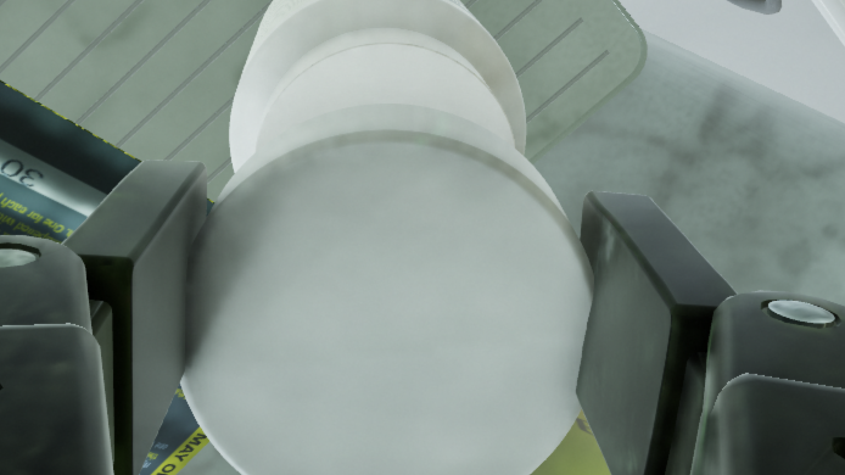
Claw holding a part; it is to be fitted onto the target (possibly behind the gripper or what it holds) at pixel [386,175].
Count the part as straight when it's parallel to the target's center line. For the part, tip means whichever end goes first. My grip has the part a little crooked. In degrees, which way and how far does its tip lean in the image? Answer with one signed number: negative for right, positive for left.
-3°

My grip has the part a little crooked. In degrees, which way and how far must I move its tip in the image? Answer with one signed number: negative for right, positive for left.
3°

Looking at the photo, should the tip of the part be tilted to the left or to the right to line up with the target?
To the left.

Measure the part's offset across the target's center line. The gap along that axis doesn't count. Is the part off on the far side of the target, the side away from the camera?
Yes

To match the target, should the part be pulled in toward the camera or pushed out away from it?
Pulled in

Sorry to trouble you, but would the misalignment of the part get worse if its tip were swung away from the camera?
Yes

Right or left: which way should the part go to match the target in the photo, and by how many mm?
Right, 2.7 mm

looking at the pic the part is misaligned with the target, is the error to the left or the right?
to the left

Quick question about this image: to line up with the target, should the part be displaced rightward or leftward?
It should be displaced rightward.
